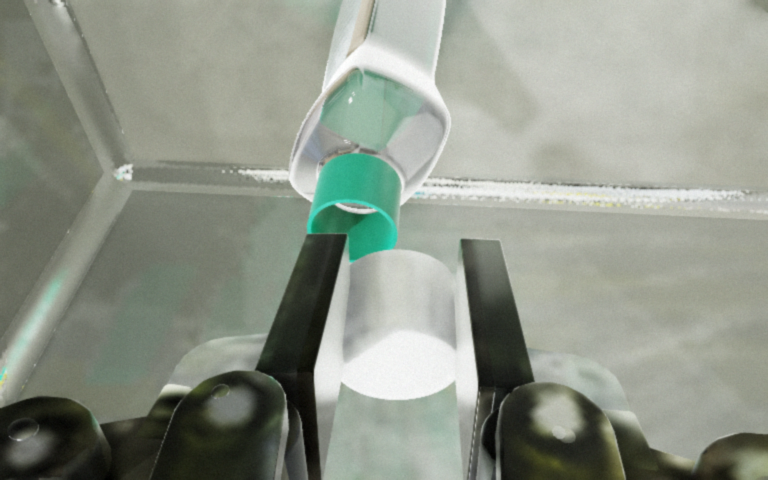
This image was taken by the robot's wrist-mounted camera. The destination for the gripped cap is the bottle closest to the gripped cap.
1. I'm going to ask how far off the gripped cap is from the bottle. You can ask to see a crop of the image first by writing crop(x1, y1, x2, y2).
crop(210, 60, 560, 410)
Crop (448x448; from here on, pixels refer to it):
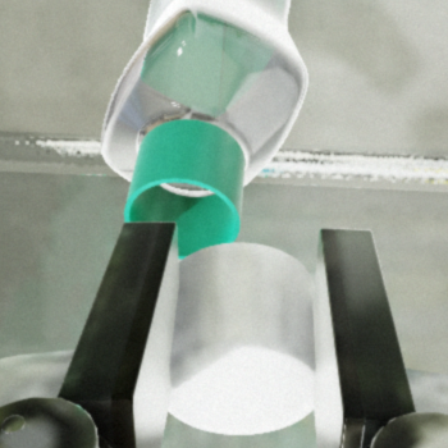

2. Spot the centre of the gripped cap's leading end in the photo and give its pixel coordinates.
(238, 293)

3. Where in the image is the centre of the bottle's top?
(181, 221)

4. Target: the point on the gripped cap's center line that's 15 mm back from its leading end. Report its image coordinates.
(240, 375)

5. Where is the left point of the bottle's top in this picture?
(123, 214)

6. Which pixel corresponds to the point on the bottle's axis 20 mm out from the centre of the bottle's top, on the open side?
(167, 314)

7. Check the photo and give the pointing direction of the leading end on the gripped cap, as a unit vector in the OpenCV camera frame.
[0.00, -0.71, 0.70]

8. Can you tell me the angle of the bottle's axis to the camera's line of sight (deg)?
47 degrees

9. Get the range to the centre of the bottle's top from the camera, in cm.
12.8 cm

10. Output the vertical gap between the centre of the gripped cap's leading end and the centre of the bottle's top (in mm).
16.5 mm

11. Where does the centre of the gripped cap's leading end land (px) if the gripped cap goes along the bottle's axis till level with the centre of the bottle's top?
(244, 217)

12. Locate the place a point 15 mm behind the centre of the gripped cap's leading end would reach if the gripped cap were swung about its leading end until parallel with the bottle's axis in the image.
(232, 377)

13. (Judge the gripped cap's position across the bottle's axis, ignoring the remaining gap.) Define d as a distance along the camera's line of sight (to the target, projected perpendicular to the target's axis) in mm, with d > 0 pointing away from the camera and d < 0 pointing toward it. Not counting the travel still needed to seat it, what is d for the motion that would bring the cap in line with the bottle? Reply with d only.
2.8

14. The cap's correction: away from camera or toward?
Away from the camera.

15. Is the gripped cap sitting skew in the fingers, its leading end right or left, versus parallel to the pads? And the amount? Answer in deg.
left, 2 degrees

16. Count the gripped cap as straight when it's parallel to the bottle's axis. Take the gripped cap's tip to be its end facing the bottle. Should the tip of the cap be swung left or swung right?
It should be swung right.

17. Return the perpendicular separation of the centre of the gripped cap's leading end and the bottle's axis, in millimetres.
11.0 mm
